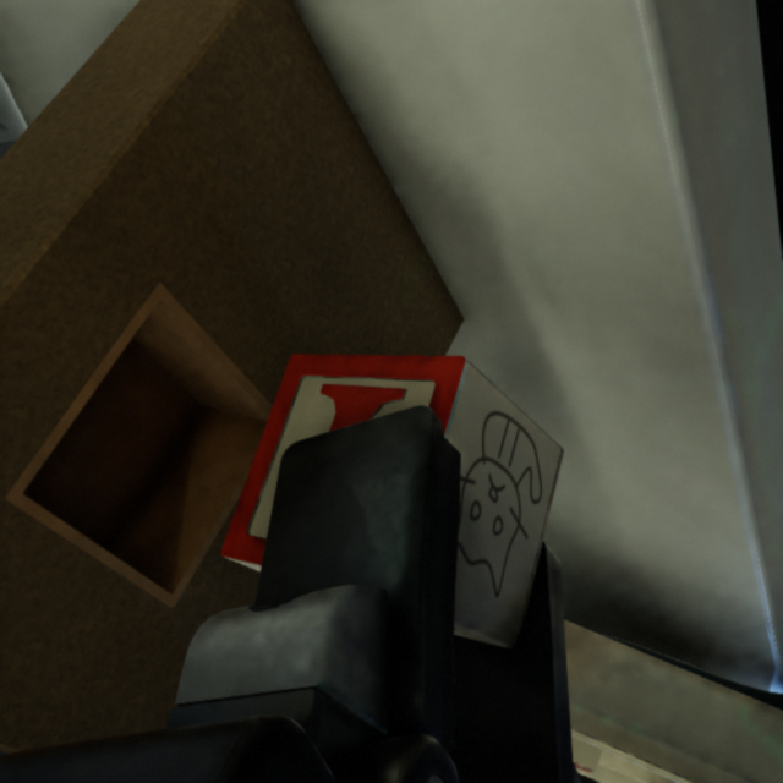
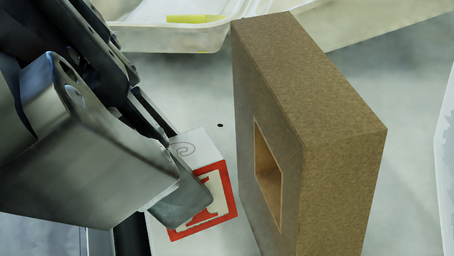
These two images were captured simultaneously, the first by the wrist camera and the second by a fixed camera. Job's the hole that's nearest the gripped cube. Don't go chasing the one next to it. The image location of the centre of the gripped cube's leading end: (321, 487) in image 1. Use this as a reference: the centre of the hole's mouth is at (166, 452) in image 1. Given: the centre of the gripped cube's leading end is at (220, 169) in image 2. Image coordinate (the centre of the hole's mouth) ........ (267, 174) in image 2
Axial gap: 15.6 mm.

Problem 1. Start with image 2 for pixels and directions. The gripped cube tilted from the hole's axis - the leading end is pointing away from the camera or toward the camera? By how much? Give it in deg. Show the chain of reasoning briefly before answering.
If it were straight, the gripped cube would be seen about 82° from end-on
It's seen about 81° from end-on
Its tail end leans 82 - 81 = 1° toward the camera, so its leading end points away from the camera
=> away, 1°
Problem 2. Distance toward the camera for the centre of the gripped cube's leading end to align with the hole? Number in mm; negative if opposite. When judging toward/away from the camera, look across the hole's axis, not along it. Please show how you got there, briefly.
Image 2: leading end at (220, 169), hole at (267, 174)
Image 1: leading end at (321, 487), hole at (166, 452)
Let g be the gap along the axis, d the offset away from image 2's camera, and s the offset downward in image 2
s ≈ -6.1 mm
In image 2 it looks 18.7 mm out along the axis: 0.97 g + 0.23 d = 18.7
In image 1 it looks 22.8 mm out along the axis: 0.67 g + 0.66 d - 0.35 s = 22.8
Solving: g = 15.6 mm, d = 15.5 mm
=> 15.5
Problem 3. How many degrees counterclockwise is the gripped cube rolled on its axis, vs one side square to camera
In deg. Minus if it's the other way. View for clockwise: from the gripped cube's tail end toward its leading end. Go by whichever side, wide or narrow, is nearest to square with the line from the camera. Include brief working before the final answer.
Across its leading end, its midline runs from (213, 140) to (226, 196)
Square to the camera, that would run from (208, 136) to (232, 202)
So it's rolled about 36° clockwise
=> -36
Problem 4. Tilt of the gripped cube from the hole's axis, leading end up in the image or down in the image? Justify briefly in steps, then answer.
Leading end at (220, 169)
10 mm back along its center line: (198, 177)
If it were straight, that would be at (197, 174)
The difference has a component of 3.1 px down in the image
At about 2.4 px/mm, that's 3.1 / 2.4 = 1.3 mm
Its tail end leans asin(1.3 / 10) = 7° that way, so its leading end points up in the image
=> up
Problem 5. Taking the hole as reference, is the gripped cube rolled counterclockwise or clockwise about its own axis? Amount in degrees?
counterclockwise, 10°
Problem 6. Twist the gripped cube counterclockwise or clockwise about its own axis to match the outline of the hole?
clockwise
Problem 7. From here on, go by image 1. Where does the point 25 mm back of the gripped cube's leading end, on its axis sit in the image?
(463, 507)
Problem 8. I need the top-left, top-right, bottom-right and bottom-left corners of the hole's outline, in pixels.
(160, 298), (275, 422), (172, 594), (21, 493)
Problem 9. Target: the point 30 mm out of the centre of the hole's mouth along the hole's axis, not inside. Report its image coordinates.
(326, 502)
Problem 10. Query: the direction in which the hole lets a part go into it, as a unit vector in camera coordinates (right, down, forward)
[-0.80, -0.16, 0.57]
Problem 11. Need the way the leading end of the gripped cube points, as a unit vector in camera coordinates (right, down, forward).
[-0.79, -0.03, 0.61]
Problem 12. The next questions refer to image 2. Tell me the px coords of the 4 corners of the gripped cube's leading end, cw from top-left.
(202, 125), (225, 158), (238, 216), (216, 178)
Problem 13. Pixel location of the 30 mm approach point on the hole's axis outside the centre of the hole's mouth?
(192, 191)
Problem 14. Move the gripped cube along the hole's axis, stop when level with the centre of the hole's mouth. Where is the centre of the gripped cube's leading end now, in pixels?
(255, 161)
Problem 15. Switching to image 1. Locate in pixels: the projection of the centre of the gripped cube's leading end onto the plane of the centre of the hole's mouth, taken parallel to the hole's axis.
(247, 465)
